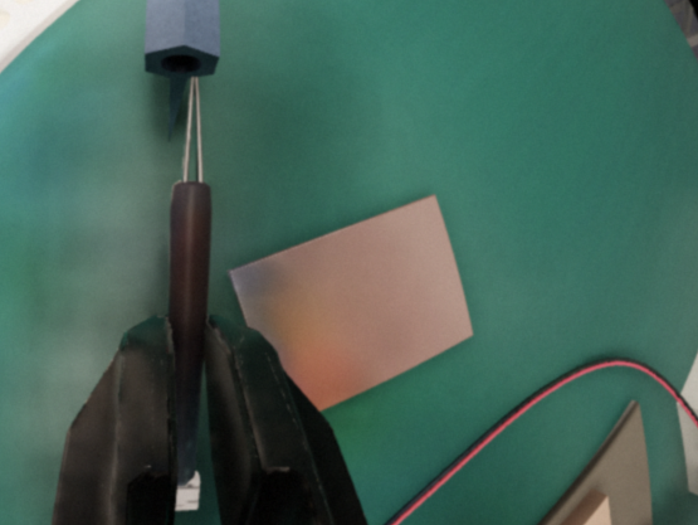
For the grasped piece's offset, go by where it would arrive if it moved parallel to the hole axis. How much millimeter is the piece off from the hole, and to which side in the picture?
2.9 mm to the right

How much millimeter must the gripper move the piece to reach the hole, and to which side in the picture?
2.9 mm to the left

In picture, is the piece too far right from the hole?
Yes

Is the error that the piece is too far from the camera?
No

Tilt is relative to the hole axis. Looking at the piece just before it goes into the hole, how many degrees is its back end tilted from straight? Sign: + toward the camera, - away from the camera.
-14.3°

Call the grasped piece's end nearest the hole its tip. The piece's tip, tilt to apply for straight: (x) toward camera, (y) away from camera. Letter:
y
